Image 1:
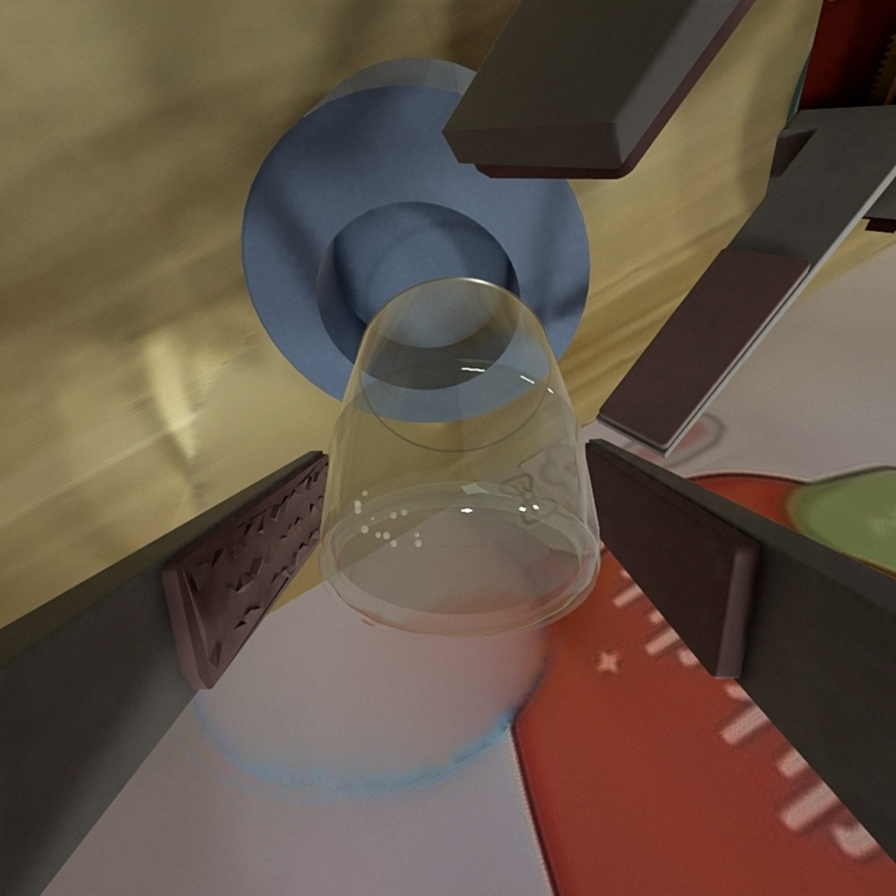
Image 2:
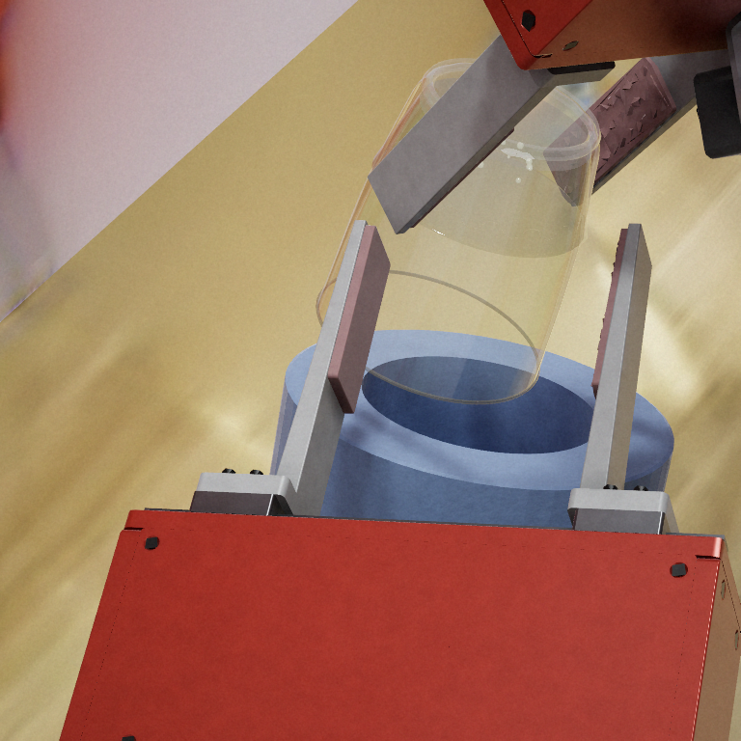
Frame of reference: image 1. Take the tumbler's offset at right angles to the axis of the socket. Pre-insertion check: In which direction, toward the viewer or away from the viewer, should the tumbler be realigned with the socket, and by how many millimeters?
Toward the viewer, 14.4 mm
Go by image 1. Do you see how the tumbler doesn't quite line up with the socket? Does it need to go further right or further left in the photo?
It needs to go further left.
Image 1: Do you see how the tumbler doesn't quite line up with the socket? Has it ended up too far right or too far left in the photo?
It's ended up too far right.
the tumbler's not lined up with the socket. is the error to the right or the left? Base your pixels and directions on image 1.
to the right
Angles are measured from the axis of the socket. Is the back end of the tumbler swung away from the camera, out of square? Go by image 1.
No
